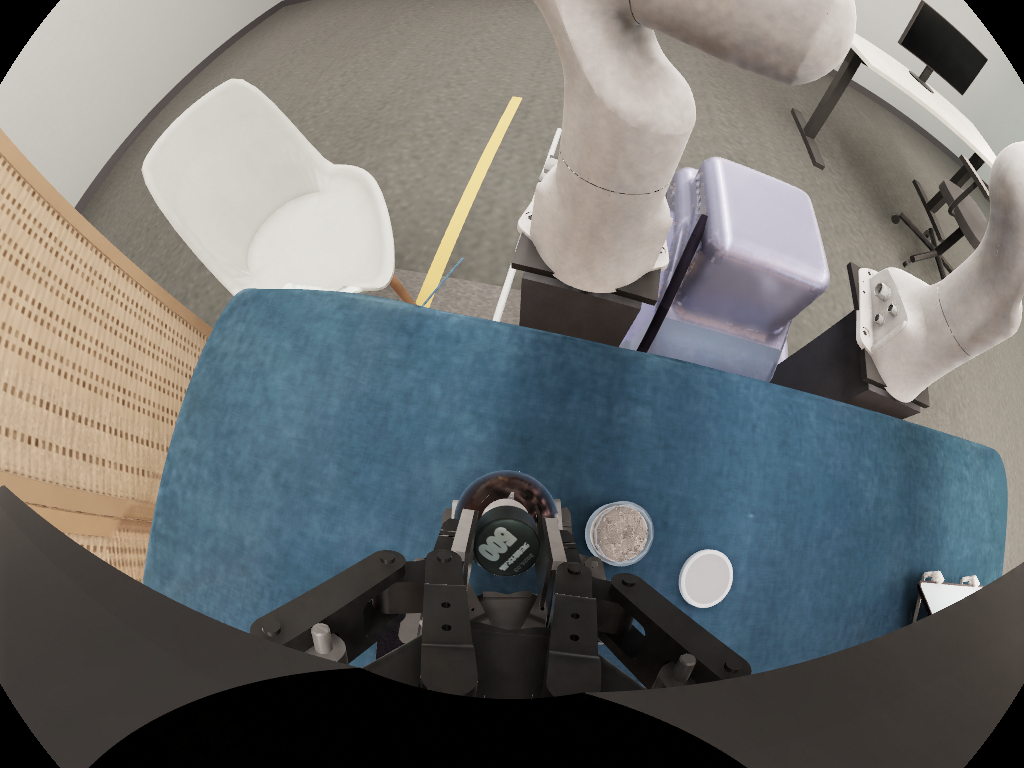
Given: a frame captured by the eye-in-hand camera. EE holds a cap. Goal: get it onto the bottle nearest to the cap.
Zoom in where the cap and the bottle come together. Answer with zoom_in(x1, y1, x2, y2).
zoom_in(450, 460, 570, 580)
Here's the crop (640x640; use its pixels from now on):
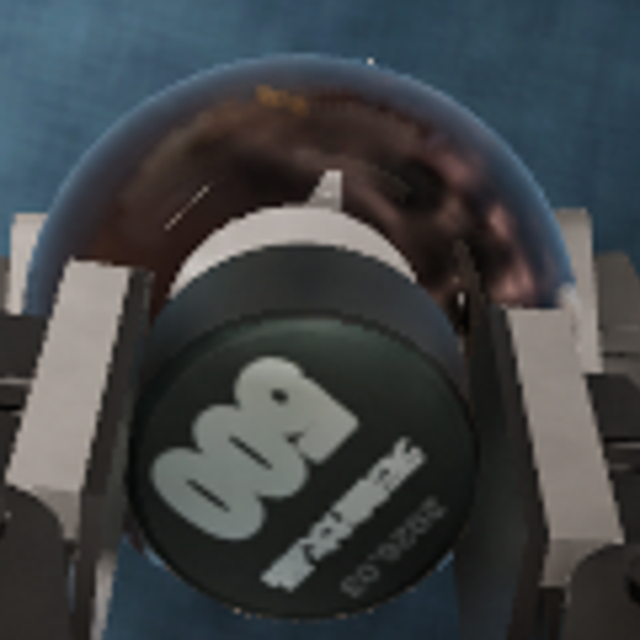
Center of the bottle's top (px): (296, 338)
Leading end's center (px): (302, 393)
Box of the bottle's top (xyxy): [162, 206, 430, 471]
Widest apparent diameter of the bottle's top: 271 px
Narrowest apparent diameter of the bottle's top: 263 px
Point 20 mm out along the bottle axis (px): (294, 341)
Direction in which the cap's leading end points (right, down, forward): [-0.01, -0.08, 1.00]
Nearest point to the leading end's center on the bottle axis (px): (295, 340)
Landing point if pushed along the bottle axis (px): (302, 388)
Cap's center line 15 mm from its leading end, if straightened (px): (301, 400)
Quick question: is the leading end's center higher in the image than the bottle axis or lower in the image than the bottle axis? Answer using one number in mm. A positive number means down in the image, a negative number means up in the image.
4.5
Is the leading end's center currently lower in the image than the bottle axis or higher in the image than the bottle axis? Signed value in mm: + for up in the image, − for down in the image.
-4.5
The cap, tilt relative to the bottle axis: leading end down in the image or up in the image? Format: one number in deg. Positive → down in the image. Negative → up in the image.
-23
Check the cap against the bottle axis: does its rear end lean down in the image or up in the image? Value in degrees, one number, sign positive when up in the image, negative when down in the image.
-23
